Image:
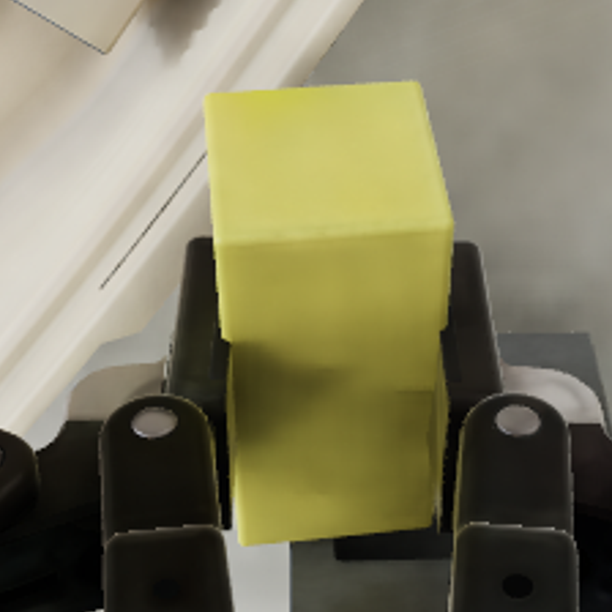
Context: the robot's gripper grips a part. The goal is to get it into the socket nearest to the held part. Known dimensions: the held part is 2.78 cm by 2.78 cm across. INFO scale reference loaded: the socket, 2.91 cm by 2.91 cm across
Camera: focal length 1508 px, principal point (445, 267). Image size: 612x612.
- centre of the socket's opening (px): (429, 484)
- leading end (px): (326, 463)
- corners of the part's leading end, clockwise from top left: (227, 400), (405, 384), (433, 530), (238, 550)
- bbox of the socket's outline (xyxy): [330, 415, 538, 561]
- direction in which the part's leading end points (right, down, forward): [-0.05, 0.71, 0.70]
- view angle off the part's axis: 38 degrees
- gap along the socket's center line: 0.25 cm
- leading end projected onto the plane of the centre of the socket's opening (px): (326, 474)
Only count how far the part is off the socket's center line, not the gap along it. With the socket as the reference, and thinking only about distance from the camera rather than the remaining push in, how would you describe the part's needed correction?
Closer to the camera
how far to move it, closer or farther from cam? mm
closer, 1.4 mm
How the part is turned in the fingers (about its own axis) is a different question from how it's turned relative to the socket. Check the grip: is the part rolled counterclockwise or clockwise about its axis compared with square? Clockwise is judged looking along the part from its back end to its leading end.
counterclockwise
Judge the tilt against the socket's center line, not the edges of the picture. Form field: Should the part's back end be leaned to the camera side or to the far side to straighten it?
The back end should be leaned 7° to the far side.
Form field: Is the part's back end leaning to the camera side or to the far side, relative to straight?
The back end leans 7° to the camera side.
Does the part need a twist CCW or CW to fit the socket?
It needs a 5° twist CW.
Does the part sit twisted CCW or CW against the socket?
It sits twisted 5° CCW.
